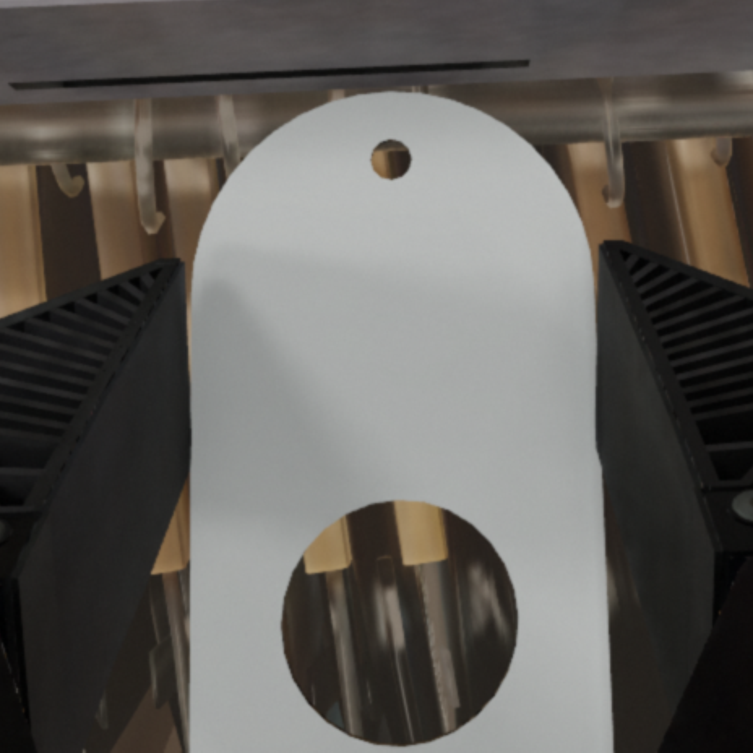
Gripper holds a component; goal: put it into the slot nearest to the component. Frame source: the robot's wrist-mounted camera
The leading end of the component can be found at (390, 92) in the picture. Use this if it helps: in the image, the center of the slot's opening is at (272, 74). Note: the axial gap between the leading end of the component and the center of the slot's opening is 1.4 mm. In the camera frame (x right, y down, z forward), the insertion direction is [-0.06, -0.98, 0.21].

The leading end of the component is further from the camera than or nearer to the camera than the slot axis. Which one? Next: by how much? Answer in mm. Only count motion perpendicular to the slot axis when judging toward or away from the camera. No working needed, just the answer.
further, 5 mm

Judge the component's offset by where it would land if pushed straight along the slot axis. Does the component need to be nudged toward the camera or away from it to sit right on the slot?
Toward it

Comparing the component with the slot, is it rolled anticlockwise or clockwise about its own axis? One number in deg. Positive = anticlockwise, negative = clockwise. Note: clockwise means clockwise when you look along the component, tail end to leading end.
0

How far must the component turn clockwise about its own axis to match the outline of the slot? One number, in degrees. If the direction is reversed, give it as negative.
0

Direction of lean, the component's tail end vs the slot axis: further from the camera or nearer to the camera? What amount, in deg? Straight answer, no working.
further, 3°

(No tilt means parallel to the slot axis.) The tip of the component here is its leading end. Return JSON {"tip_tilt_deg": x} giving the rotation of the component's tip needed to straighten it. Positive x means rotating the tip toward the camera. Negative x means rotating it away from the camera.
{"tip_tilt_deg": -3}

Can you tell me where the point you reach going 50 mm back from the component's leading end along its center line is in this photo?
(397, 494)

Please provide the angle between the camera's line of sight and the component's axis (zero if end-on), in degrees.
79°

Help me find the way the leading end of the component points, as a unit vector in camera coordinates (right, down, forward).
[-0.03, -0.99, 0.17]

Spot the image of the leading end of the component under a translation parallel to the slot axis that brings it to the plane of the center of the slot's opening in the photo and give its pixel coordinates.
(389, 81)

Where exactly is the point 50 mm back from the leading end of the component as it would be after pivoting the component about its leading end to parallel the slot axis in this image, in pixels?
(407, 495)
